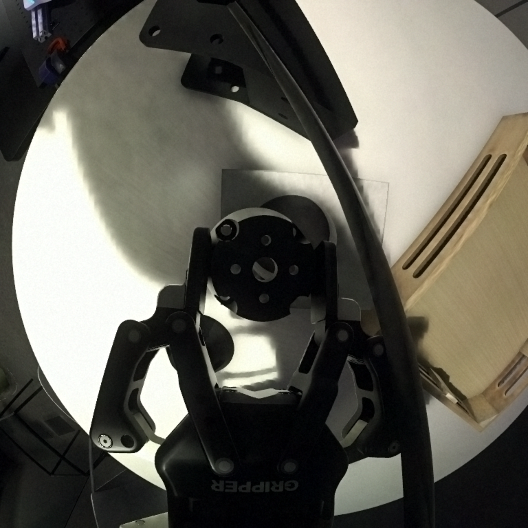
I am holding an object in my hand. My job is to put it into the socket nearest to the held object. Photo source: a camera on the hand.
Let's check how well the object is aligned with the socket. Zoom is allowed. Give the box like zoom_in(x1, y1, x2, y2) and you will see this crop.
zoom_in(150, 130, 390, 370)
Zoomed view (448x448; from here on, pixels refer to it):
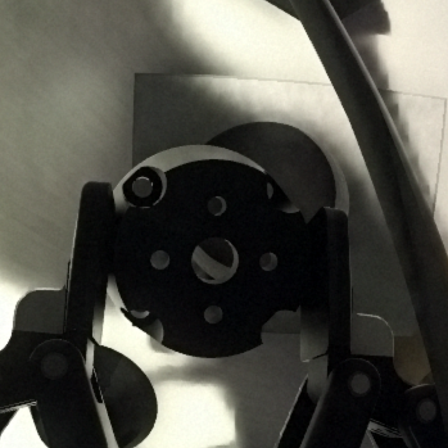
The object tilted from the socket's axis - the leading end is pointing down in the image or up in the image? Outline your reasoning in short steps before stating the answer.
Leading end at x=199, y=247
30 mm back along its center line: x=211, y=257
If it were straight, that would be at x=195, y=281
The difference has a component of 22.8 px up in the image
At about 3.79 px/mm, that's 22.8 / 3.79 = 6.0 mm
Its back end leans asin(6.0 / 30) = 12° that way, so its leading end points down in the image
=> down
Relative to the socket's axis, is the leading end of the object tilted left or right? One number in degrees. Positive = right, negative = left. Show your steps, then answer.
Leading end at x=199, y=247
30 mm back along its center line: x=211, y=257
If it were straight, that would be at x=195, y=281
The difference has a component of 16.6 px right
At about 4.01 px/mm, that's 16.6 / 4.01 = 4.1 mm
Its back end leans asin(4.1 / 30) = 8° that way, so its leading end points left
=> -8
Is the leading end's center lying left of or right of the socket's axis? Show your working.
Leading end at x=199, y=247, socket at x=263, y=209
Gap along the axis ≈ 30.5 mm
Pushed straight in, it lands at x=201, y=223
Its miss has a component of 61.9 px left
Scale that way ≈ 2.76 px/mm
Offset = 61.9 / 2.76 = 22.4 mm
=> left
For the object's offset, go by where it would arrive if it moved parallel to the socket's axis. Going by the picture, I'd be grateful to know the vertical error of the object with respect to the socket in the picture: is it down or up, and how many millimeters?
Down, 5.0 mm
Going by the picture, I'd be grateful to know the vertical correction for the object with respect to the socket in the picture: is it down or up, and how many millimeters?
Up, 5.0 mm
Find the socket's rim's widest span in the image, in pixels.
174 px
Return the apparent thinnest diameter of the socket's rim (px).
169 px
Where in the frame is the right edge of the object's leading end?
x=297, y=246
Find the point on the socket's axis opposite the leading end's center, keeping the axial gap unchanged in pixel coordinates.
x=272, y=231
